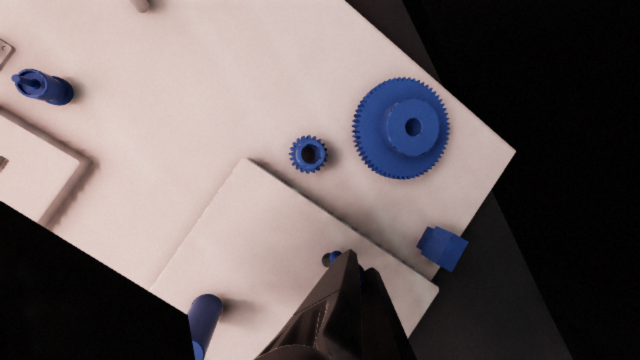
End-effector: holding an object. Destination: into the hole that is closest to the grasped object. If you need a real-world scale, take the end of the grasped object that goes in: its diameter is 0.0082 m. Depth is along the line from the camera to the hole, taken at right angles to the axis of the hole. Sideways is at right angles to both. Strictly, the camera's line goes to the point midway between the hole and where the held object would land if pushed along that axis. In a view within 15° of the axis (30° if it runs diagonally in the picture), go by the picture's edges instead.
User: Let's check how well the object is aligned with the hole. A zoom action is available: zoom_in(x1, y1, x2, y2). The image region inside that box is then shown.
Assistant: zoom_in(290, 210, 390, 310)
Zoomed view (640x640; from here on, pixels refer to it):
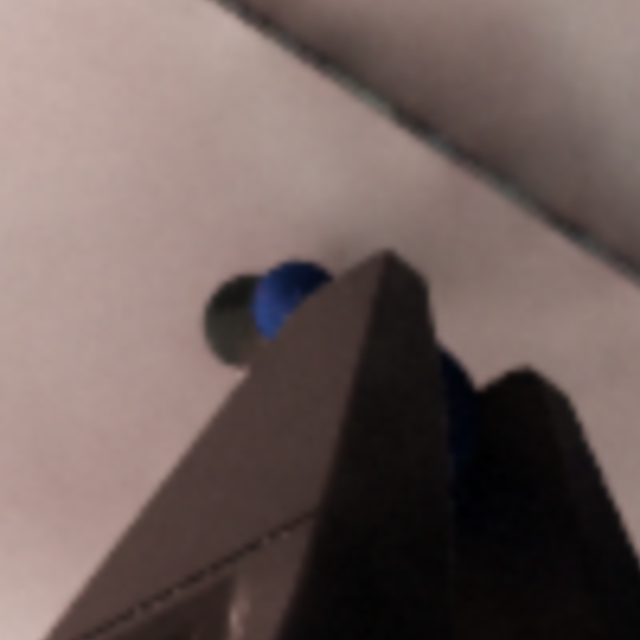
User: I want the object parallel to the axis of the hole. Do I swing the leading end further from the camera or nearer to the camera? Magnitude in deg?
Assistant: Can't tell exactly from this view: probably between 21° nearer and 17° further. A closer look or another angle would help.
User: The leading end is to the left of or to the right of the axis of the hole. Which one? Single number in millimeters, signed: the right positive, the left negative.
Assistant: 4.2
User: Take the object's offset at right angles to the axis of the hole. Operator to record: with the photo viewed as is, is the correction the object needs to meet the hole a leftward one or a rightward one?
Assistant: Leftward
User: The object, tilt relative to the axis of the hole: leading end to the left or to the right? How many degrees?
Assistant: Hard to tell from this view: somewhere between 19° left and 20° right. I'd look again from closer, or from another side.
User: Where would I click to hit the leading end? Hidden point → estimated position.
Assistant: x=293, y=300
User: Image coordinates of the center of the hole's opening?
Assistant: x=252, y=321
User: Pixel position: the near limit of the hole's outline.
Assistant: x=229, y=281
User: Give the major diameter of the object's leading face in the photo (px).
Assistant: 91 px
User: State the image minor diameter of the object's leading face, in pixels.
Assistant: 82 px
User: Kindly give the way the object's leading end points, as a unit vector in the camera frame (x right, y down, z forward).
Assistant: [-0.23, -0.04, 0.97]
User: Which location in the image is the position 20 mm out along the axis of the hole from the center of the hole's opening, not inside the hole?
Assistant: x=303, y=418
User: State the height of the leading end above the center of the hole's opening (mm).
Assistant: 1.5 mm
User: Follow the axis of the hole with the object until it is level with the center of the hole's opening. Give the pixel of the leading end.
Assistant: x=289, y=294
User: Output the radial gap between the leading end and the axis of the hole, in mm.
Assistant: 4.2 mm
